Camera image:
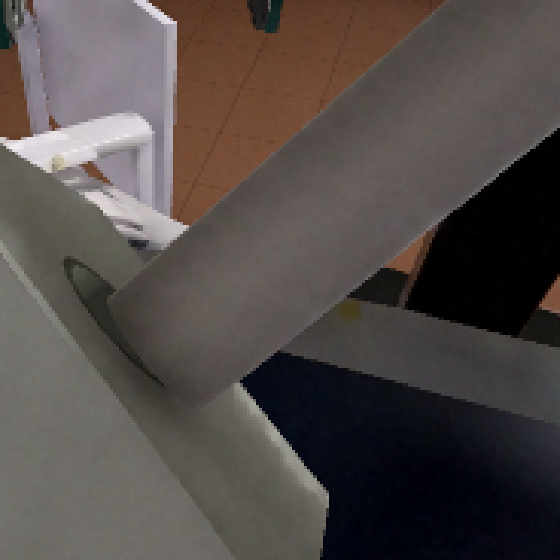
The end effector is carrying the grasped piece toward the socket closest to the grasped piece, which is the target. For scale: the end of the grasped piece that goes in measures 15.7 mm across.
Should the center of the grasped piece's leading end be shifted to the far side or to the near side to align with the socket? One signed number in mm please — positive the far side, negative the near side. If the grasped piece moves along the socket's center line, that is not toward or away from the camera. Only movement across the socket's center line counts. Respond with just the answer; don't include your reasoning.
3.8
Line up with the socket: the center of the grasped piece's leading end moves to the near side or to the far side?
Far side
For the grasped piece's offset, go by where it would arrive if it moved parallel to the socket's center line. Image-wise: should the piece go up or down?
Up
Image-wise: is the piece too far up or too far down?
Too far down
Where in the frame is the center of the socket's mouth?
(123, 322)
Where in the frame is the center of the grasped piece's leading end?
(156, 352)
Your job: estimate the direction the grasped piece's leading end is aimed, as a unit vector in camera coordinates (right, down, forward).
[-0.74, 0.63, 0.22]
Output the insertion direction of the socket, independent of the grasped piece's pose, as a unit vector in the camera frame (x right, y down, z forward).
[-0.74, 0.63, 0.23]
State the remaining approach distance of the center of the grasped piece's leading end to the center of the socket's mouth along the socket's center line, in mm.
1.4 mm
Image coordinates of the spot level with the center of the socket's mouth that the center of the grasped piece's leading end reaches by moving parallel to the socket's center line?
(146, 361)
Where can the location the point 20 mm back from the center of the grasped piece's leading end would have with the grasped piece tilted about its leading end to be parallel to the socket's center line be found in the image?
(303, 230)
